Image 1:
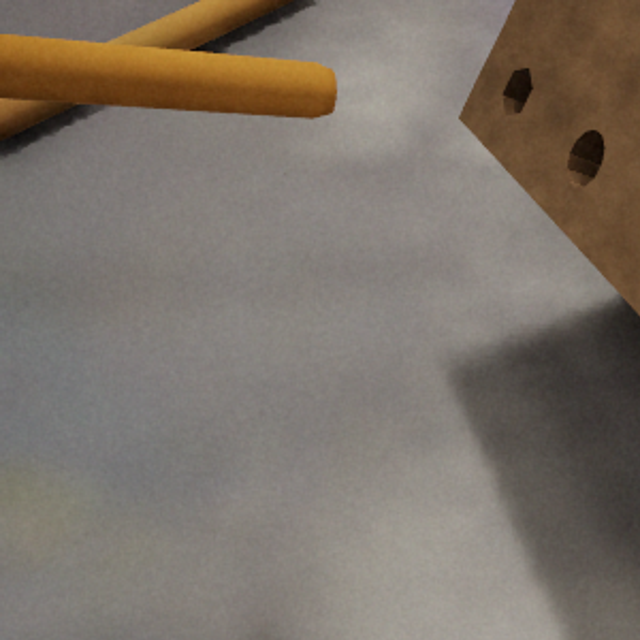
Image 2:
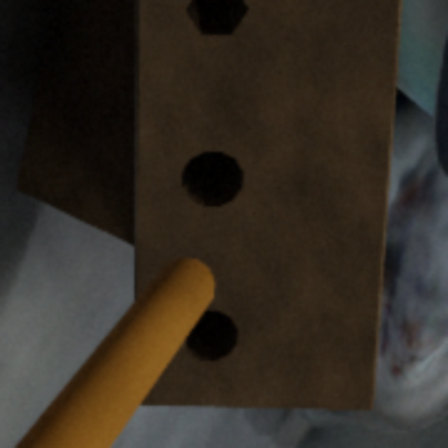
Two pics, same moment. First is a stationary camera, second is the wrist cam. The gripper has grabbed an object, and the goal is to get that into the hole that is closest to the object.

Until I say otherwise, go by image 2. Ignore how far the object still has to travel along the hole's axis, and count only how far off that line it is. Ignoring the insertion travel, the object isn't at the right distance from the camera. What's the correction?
Move it farther from the camera.
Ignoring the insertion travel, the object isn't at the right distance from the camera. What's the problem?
It's too close to the camera.
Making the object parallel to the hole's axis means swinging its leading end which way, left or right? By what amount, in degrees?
left, 16°
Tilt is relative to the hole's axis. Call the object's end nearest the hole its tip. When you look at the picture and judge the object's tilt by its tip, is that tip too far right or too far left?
The tip is too far right.
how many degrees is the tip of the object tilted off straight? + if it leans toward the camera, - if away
-6°
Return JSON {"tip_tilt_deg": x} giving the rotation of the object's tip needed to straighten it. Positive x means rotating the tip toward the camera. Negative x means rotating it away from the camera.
{"tip_tilt_deg": 6}
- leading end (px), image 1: (331, 92)
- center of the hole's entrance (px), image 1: (585, 158)
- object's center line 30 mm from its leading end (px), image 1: (57, 70)
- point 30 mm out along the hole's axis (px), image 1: (387, 84)
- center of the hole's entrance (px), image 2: (212, 179)
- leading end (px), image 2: (190, 279)
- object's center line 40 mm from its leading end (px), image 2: (73, 434)
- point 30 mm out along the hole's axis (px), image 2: (223, 281)
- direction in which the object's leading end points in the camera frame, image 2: [0.42, -0.31, 0.85]
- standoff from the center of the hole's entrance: 34.8 mm
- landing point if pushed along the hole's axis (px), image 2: (182, 160)
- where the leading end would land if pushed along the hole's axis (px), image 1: (564, 176)
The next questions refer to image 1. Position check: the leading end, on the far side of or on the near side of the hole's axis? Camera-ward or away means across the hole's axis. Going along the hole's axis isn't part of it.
far side
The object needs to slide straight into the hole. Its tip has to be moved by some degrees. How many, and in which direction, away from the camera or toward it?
9 degrees, away from the camera.
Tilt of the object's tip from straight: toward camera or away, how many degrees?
Toward, 9°
